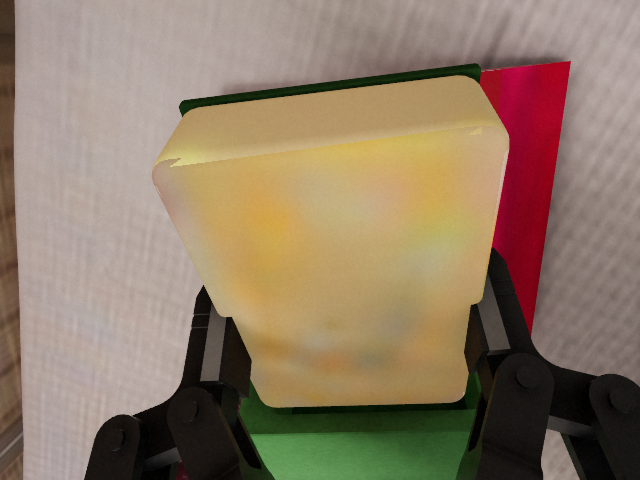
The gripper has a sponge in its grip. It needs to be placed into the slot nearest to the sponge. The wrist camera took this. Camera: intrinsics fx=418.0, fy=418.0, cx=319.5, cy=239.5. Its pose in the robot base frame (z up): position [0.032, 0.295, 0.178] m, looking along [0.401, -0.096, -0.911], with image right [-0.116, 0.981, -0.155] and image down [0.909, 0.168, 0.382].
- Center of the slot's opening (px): (371, 370)
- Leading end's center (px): (359, 369)
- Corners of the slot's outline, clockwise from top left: (282, 339), (463, 330), (483, 409), (272, 415)
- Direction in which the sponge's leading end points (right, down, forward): [0.14, 0.73, 0.67]
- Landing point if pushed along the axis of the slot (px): (360, 371)
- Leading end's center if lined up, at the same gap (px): (371, 368)
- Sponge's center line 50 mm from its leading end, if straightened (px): (345, 283)
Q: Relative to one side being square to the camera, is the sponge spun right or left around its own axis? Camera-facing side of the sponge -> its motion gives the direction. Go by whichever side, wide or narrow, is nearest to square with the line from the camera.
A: Left
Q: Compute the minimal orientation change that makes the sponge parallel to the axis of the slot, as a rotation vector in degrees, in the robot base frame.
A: [0, 0, 1]
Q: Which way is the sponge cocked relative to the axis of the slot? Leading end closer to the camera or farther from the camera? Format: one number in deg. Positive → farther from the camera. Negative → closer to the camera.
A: 1
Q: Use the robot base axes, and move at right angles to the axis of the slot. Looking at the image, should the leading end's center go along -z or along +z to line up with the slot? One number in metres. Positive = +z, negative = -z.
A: -0.0005
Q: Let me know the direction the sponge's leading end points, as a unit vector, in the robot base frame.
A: [0.92, 0.20, -0.35]
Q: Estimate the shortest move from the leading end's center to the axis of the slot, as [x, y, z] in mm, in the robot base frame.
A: [-1.2, 4.4, -0.5]
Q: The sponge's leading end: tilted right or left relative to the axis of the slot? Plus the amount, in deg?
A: 0 deg
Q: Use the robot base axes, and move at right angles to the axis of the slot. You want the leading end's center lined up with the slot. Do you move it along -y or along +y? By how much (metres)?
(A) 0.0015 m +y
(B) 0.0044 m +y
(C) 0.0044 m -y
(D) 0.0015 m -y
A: B
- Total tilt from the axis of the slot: 1 deg
